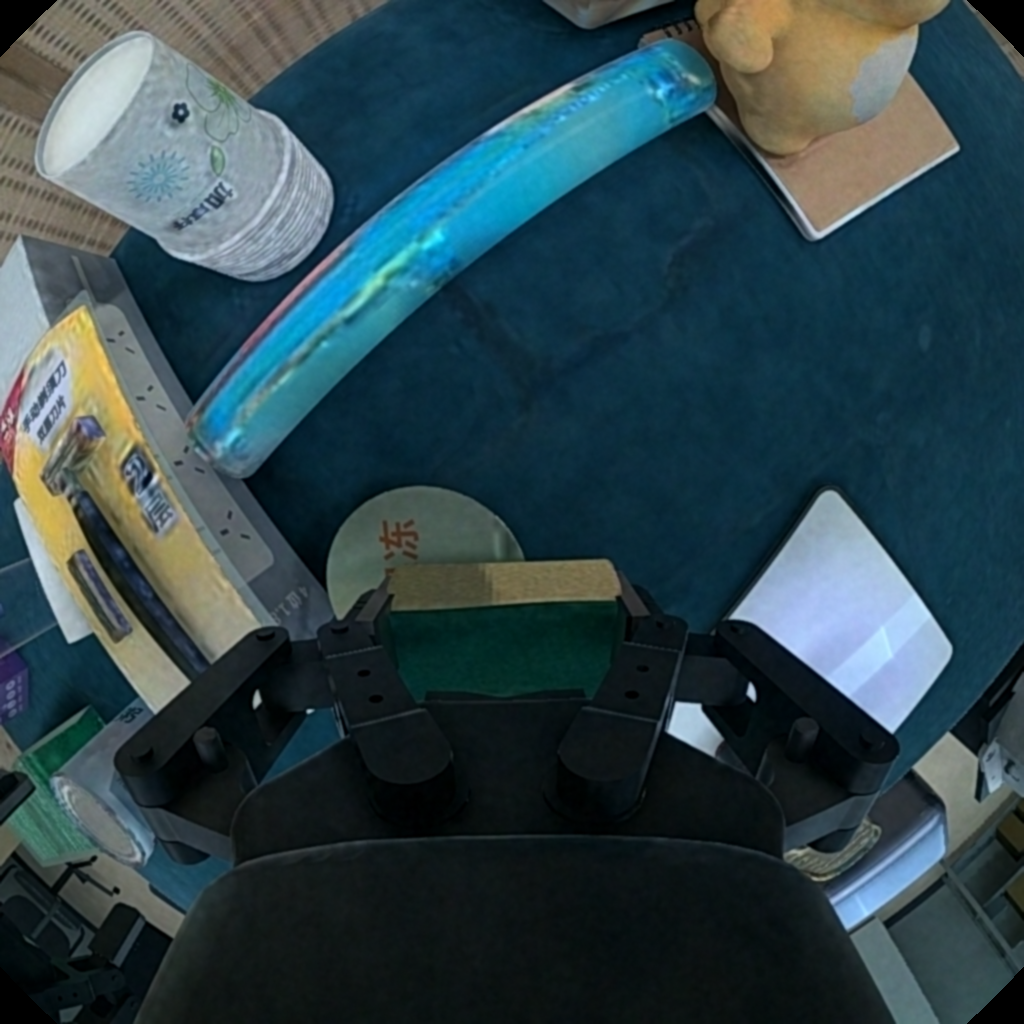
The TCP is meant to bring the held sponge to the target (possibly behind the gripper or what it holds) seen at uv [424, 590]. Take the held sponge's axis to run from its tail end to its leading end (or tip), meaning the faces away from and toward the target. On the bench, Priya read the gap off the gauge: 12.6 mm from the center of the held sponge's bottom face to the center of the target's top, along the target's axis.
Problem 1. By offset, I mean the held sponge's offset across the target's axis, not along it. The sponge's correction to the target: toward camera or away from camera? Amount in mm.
Toward camera, 27 mm.
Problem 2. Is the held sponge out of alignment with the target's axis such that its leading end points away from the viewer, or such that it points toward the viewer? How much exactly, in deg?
toward, 12°
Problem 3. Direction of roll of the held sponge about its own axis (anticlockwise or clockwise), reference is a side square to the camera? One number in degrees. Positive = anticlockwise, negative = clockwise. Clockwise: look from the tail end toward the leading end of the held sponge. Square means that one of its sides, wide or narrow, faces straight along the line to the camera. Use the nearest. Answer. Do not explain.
0
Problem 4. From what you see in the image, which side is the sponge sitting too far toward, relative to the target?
The right
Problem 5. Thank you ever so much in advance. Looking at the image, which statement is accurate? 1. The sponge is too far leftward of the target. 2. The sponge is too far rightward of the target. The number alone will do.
2
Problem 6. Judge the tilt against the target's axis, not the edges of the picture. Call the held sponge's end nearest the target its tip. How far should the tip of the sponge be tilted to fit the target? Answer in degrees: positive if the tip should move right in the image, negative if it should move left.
+4°
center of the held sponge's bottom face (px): (510, 681)
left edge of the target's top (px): (325, 569)
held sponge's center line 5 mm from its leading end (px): (510, 690)
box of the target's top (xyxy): [326, 486, 529, 678]
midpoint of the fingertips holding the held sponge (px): (504, 602)
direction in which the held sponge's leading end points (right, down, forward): [-0.03, -0.42, 0.91]
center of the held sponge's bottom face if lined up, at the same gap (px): (418, 603)
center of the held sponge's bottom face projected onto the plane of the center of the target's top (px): (510, 664)
